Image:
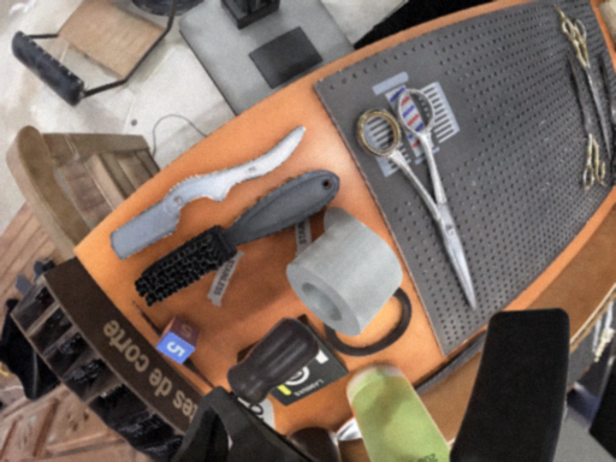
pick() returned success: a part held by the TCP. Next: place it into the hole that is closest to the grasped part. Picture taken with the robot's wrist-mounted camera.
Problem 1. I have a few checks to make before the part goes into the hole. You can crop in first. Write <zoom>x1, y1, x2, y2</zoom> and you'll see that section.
<zoom>190, 250, 370, 430</zoom>
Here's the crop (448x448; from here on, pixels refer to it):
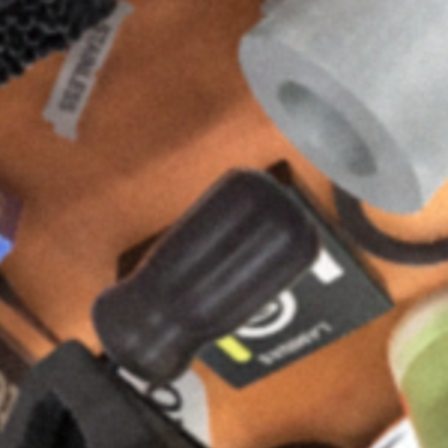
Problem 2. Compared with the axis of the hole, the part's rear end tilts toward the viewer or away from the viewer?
Away
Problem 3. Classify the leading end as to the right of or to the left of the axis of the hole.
Right
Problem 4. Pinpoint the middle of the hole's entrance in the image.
[325, 130]
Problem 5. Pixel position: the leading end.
[291, 197]
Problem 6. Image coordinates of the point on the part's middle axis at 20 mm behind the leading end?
[217, 266]
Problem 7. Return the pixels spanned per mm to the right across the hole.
5.0
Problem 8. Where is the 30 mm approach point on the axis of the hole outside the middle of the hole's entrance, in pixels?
[218, 236]
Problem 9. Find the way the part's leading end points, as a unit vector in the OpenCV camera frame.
[0.72, -0.64, 0.27]
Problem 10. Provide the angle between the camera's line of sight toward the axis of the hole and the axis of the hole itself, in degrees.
71
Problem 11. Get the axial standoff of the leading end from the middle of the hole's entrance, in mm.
14.0
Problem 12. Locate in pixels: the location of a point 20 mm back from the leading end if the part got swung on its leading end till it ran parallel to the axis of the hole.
[219, 268]
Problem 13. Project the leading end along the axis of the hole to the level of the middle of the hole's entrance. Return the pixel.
[338, 149]
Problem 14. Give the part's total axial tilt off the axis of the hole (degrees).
11
